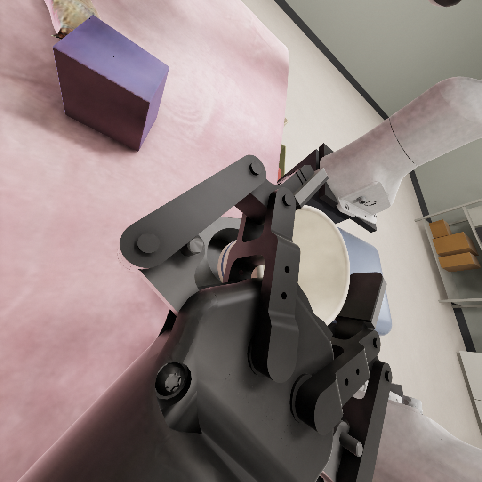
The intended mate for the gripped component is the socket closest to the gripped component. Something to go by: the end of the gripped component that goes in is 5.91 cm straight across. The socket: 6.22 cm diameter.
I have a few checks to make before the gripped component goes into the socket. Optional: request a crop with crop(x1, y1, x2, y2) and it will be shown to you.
crop(160, 160, 350, 350)
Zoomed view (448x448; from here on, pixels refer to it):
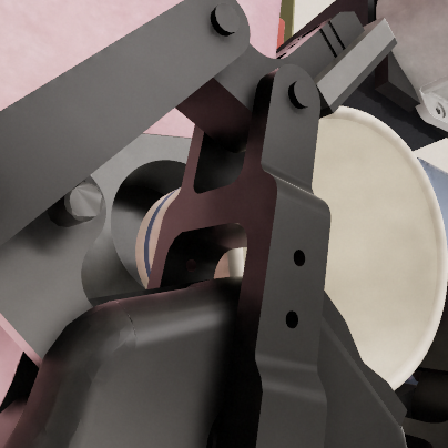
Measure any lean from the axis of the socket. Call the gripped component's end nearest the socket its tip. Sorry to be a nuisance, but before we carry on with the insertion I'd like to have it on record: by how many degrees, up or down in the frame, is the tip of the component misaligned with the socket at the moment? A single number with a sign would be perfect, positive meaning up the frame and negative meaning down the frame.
+9°
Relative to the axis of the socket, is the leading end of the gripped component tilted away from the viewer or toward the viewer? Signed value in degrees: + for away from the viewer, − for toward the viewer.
7
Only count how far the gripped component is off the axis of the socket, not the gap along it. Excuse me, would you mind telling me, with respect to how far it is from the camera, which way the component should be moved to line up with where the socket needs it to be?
Farther from the camera
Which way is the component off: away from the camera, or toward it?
toward
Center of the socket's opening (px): [178, 227]
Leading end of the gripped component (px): [194, 250]
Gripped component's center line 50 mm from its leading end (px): [271, 250]
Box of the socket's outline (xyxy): [111, 159, 236, 300]
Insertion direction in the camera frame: [-0.52, 0.30, 0.80]
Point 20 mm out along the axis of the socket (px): [203, 215]
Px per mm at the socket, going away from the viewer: 1.9
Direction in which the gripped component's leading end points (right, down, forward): [-0.47, 0.12, 0.87]
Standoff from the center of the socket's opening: 10 mm
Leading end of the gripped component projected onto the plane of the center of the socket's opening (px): [181, 255]
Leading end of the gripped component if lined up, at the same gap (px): [190, 221]
